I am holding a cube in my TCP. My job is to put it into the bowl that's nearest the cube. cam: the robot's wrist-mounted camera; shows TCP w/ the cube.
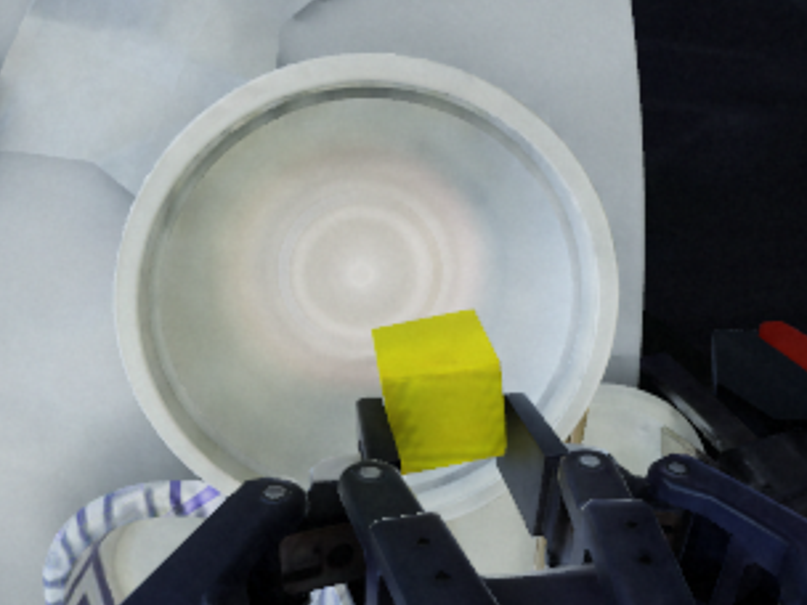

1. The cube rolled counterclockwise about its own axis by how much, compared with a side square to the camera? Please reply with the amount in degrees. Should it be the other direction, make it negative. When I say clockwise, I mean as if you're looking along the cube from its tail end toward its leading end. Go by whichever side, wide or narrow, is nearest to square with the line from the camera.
-7

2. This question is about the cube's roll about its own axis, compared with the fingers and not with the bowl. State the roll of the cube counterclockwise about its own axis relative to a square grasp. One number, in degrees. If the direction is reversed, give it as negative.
11

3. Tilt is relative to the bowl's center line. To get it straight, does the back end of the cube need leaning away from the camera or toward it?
Toward the camera

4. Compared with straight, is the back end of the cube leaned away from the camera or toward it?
Away from the camera

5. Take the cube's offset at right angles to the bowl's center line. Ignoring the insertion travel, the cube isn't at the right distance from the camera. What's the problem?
It's too far from the camera.

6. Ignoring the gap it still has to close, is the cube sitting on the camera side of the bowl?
No

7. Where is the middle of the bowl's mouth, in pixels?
(373, 322)

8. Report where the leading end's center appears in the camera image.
(430, 362)

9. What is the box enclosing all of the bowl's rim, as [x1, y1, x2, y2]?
[140, 82, 594, 512]

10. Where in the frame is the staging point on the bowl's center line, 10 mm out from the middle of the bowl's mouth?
(376, 334)

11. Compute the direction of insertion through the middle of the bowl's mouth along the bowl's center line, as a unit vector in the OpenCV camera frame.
[0.01, -0.44, 0.90]

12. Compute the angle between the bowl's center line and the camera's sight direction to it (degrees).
21°

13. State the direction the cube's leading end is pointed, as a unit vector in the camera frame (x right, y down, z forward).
[0.00, -0.55, 0.84]

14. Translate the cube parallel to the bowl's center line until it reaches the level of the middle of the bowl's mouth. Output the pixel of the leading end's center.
(423, 345)
